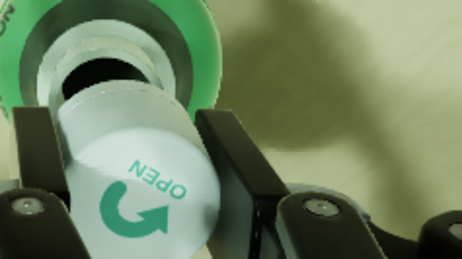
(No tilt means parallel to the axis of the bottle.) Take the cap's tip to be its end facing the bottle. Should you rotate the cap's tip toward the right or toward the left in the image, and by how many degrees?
Toward the right, 8°
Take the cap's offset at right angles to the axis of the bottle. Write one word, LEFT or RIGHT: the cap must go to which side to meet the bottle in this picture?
LEFT
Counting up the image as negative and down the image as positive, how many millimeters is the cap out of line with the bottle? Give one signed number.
+5.9 mm
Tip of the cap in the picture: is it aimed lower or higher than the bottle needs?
higher
